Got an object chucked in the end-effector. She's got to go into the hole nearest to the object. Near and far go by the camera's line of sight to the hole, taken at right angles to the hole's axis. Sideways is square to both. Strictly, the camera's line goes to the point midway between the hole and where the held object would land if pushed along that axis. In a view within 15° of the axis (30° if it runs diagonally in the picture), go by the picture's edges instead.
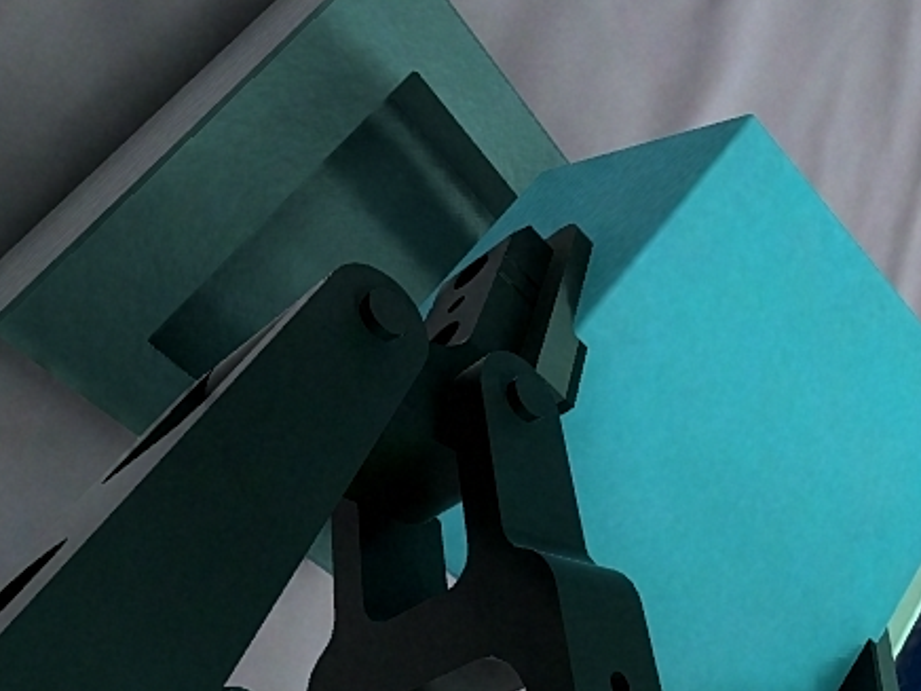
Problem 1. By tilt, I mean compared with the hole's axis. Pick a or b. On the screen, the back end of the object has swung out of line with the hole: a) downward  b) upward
b
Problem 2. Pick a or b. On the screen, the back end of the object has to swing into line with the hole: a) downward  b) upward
a
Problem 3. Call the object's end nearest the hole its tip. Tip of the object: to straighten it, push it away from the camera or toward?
Toward
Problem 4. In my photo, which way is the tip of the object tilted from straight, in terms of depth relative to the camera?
Away from the camera
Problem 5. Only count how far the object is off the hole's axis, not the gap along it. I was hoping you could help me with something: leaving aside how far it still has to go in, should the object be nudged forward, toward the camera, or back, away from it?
forward
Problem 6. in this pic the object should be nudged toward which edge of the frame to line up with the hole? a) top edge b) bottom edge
a
